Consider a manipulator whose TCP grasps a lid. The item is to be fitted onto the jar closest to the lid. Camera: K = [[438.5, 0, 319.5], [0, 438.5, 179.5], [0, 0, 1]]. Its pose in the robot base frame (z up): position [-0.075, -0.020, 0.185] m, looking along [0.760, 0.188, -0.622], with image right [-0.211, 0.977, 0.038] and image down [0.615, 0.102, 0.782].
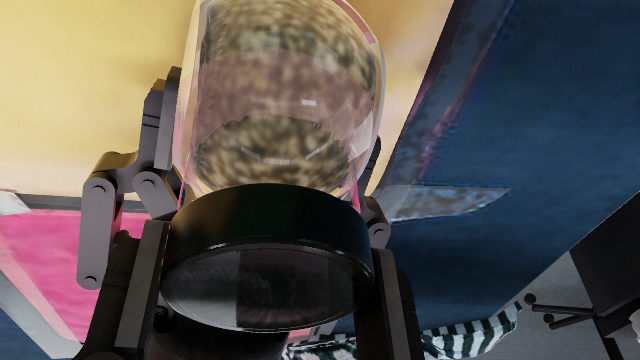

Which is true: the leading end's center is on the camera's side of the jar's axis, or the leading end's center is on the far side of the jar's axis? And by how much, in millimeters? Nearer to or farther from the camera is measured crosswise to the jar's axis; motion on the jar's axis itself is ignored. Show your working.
Leading end at [270, 243], jar at [271, 193]
Gap along the axis ≈ 18.2 mm
Pushed straight on, it lands at [272, 198]
Its miss has a component of 5.5 px away from the camera
Scale that way ≈ 1.69 px/mm
Offset = 5.5 / 1.69 = 3.3 mm
Final answer: Far side, 3.3 mm
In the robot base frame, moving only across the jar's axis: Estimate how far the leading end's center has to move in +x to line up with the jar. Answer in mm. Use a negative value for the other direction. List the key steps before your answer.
Move right ≈ -0.3 mm, along [-0.10, 0.99, 0.00]
Move away from the camera ≈ -3.3 mm, along [0.99, 0.10, 0.00]
x: -0.3 × -0.1 + -3.3 × 0.99 = -3.2 mm
Final answer: -3.2
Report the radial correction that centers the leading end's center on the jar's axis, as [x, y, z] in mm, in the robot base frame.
[-3.2, -0.6, 0.0]
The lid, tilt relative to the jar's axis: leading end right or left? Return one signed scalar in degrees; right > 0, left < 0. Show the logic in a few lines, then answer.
Leading end at [270, 243]
10 mm back along its center line: [269, 270]
If it were straight, that would be at [269, 270]
The difference has a component of 0.4 px right
At about 3.2 px/mm, that's 0.4 / 3.2 = 0.1 mm
Its back end leans asin(0.1 / 10) = 1° that way, so its leading end points left
Final answer: -1
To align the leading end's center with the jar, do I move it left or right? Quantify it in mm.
Left, 0.3 mm
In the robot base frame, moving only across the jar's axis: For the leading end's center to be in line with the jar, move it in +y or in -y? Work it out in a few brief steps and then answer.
Move right ≈ -0.3 mm, along [-0.10, 0.99, 0.00]
Move away from the camera ≈ -3.3 mm, along [0.99, 0.10, 0.00]
y: -0.3 × 0.99 + -3.3 × 0.1 = -0.6 mm
Final answer: -y
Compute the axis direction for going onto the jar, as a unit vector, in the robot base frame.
[0.00, 0.00, -1.00]
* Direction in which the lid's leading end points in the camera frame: [-0.05, -0.78, 0.63]
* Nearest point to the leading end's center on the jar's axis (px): [269, 238]
